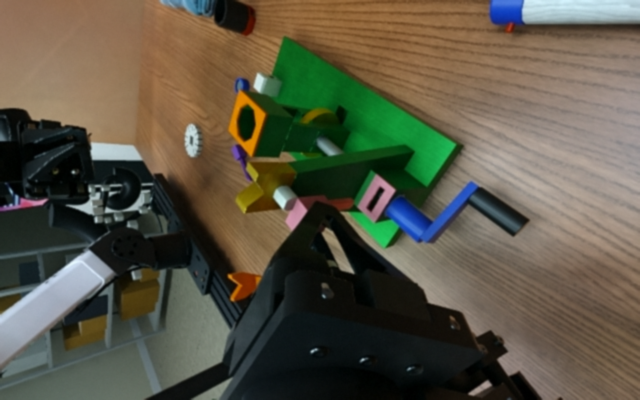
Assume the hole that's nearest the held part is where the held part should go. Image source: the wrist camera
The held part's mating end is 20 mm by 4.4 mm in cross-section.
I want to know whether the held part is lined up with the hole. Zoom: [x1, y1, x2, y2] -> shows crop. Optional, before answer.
[290, 130, 450, 290]
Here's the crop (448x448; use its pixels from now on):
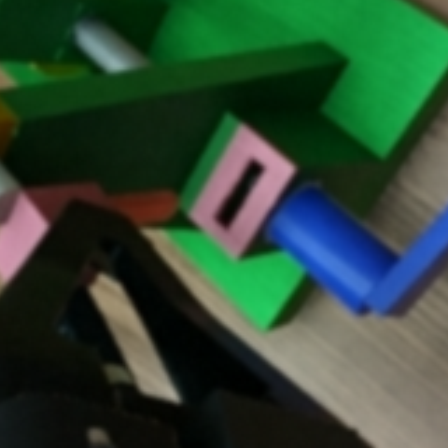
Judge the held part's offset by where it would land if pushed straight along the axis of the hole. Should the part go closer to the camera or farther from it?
Closer
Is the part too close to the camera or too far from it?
Too far
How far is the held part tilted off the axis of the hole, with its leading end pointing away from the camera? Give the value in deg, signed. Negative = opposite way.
-1
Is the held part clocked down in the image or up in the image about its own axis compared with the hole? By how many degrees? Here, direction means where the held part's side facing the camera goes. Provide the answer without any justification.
3° down
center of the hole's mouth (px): (238, 193)
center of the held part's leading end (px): (161, 225)
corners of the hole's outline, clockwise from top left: (250, 155), (264, 168), (227, 229), (213, 216)
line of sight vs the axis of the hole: 36°
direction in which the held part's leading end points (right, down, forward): [0.73, -0.07, 0.68]
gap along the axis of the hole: 30.0 mm
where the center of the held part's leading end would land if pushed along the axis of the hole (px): (233, 214)
